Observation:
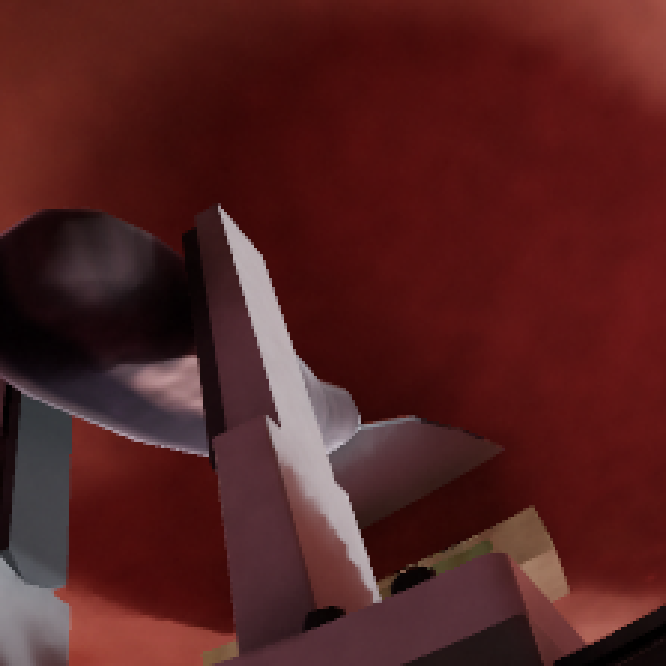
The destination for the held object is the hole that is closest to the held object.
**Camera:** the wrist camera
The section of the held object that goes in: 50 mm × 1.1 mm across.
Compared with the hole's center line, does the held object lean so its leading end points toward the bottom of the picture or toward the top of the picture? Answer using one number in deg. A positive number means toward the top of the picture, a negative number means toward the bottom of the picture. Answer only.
+17

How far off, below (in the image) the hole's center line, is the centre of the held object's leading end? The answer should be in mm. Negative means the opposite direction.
-20.5

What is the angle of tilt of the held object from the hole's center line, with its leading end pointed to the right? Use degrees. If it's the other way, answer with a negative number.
+8
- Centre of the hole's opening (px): [409, 584]
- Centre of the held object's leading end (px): [430, 490]
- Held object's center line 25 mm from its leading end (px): [405, 478]
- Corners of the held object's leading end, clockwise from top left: [358, 527], [502, 447], [504, 449], [359, 529]
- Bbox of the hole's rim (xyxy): [324, 537, 495, 626]
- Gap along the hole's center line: 14.1 mm
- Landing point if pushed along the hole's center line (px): [441, 509]
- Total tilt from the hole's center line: 18 deg
